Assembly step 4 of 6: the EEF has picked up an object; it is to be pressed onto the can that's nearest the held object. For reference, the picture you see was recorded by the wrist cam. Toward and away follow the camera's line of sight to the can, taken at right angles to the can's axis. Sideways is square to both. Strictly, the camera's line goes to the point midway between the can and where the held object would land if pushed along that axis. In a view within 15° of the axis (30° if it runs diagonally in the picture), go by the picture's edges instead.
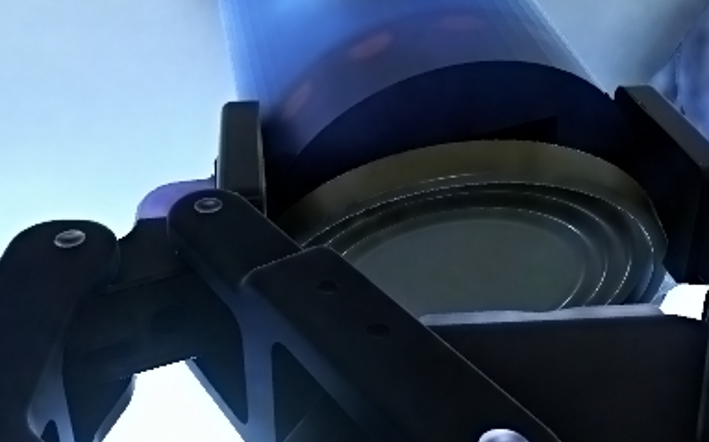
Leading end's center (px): (451, 271)
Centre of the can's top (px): (454, 221)
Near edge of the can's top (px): (398, 83)
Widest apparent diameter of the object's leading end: 411 px
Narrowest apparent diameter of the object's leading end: 219 px
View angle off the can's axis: 49°
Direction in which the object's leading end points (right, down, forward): [-0.07, -0.73, 0.68]
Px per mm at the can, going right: 5.3
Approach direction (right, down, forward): [-0.18, -0.61, 0.77]
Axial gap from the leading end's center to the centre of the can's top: 8 mm
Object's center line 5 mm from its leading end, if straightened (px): (460, 292)
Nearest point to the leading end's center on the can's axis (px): (467, 252)
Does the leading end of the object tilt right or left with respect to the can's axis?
Right
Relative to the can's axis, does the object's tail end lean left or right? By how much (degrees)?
Left, 9°
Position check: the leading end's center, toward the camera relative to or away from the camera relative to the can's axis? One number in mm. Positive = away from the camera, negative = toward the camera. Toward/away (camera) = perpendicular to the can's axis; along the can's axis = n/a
4
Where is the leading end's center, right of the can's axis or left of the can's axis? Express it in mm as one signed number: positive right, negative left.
-4
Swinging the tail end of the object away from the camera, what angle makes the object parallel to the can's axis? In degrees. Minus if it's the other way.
-6
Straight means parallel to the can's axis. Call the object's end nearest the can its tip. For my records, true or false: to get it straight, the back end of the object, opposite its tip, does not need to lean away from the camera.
True
